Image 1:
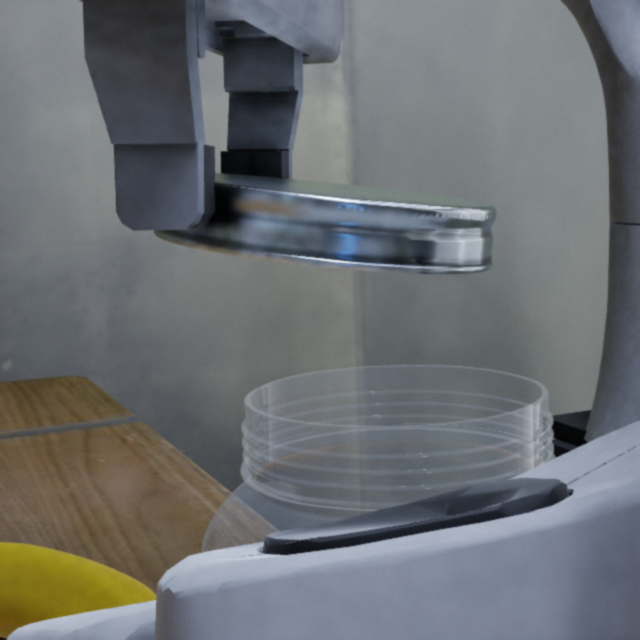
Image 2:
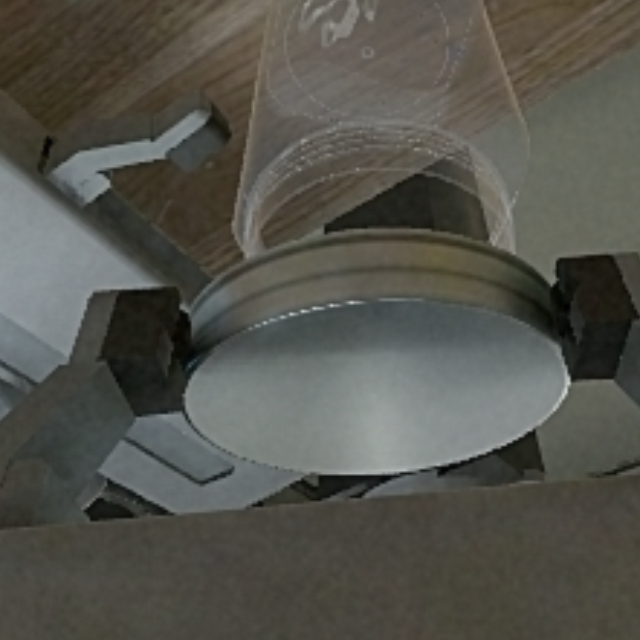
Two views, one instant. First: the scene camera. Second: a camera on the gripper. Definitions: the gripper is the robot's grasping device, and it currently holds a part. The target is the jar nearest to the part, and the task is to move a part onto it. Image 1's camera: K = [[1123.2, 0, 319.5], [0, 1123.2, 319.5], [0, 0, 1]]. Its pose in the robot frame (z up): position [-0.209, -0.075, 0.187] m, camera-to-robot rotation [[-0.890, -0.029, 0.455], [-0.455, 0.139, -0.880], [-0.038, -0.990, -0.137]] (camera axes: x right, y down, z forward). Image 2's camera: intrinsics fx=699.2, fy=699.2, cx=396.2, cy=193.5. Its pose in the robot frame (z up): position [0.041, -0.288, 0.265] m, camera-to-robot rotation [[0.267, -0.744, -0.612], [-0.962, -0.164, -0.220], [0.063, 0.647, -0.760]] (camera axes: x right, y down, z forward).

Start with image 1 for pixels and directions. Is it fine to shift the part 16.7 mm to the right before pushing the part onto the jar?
Not yet. Tilt the part's tail end 8 degrees to the left, pivoting on its leading end. Then make that move, and guide it straight on.
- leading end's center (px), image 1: (323, 249)
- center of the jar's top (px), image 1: (394, 391)
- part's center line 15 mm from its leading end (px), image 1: (329, 188)
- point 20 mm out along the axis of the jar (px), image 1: (392, 313)
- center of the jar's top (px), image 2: (382, 272)
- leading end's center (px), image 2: (374, 342)
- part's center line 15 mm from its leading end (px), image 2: (378, 405)
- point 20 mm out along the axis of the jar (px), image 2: (386, 329)
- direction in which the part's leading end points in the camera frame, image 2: [-0.07, -0.75, 0.66]
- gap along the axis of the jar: 36.8 mm
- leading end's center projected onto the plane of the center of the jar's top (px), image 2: (369, 230)
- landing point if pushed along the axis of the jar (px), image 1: (328, 394)
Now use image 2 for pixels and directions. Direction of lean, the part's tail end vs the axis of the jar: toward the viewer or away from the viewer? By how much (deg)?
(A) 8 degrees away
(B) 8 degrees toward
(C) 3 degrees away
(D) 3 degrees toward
A
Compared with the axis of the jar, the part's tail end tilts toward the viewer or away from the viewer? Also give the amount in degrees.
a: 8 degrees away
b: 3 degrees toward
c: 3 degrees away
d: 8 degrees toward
a
